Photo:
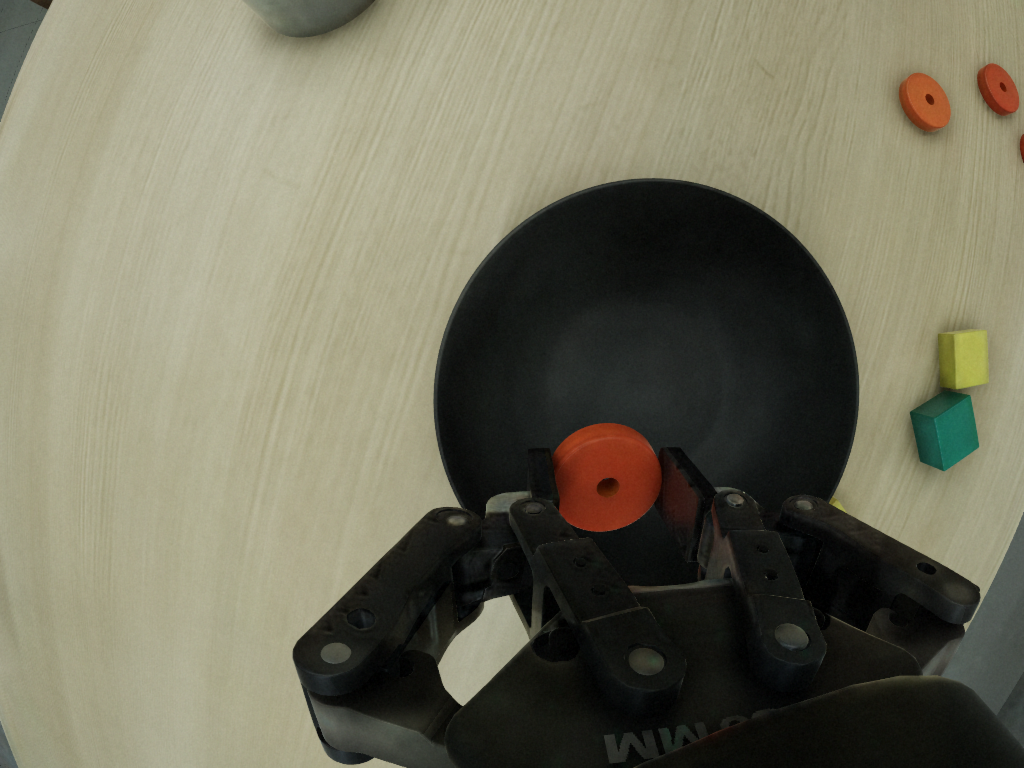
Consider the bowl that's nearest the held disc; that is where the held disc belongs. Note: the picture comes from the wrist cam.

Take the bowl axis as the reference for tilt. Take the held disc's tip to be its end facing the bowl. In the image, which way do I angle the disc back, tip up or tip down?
Tip down

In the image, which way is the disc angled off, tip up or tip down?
Tip up

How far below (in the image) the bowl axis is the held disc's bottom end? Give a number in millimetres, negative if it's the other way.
+18

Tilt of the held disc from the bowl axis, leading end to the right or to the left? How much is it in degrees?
Left, 6 degrees

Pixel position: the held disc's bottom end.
x=601, y=470

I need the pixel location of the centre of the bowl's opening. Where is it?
x=662, y=407

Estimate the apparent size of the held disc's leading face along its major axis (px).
109 px

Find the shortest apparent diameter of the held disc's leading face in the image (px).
91 px

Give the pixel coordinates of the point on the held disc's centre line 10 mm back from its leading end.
x=607, y=487

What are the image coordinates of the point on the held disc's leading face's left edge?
x=547, y=473

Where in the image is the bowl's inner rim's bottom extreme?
x=647, y=609

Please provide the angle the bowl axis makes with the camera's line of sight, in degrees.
14 degrees

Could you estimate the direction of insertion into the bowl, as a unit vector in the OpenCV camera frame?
[0.09, -0.10, 0.99]

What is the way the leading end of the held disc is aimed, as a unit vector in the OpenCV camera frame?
[-0.02, -0.38, 0.93]

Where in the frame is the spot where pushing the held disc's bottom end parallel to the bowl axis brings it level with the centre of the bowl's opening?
x=597, y=456

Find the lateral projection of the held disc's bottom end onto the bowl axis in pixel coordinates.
x=673, y=416
